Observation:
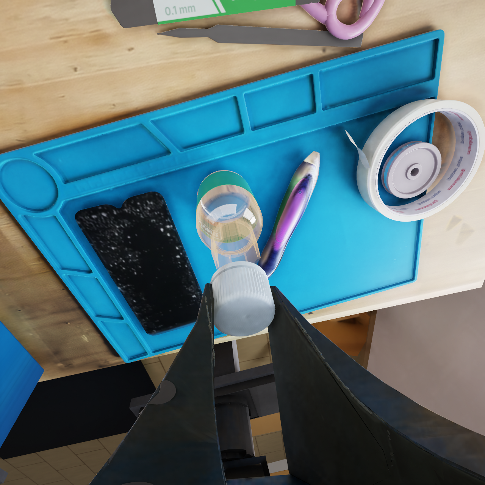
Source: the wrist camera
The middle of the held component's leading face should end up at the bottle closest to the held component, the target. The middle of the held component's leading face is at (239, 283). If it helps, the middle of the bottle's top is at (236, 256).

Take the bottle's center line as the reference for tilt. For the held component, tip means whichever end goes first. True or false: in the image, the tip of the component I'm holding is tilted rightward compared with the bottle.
True
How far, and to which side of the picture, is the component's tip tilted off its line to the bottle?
2° to the right
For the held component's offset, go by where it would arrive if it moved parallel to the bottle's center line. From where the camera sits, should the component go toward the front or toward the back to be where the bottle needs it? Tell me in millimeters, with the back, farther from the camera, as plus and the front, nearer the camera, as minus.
-15.5 mm
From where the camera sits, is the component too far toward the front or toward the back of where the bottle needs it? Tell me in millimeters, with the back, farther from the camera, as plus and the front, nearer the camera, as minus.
+15.5 mm
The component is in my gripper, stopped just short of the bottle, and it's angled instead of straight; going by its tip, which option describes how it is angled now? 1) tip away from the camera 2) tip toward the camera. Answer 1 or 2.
2
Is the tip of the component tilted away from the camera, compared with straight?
No
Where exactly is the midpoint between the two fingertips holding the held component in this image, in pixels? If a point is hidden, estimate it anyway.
(242, 282)
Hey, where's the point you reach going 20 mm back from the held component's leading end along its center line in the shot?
(243, 312)
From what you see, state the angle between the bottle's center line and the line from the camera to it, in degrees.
33 deg
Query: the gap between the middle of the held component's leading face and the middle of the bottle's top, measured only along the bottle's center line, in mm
4.0 mm
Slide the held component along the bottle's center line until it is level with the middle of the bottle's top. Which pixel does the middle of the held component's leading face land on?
(238, 279)
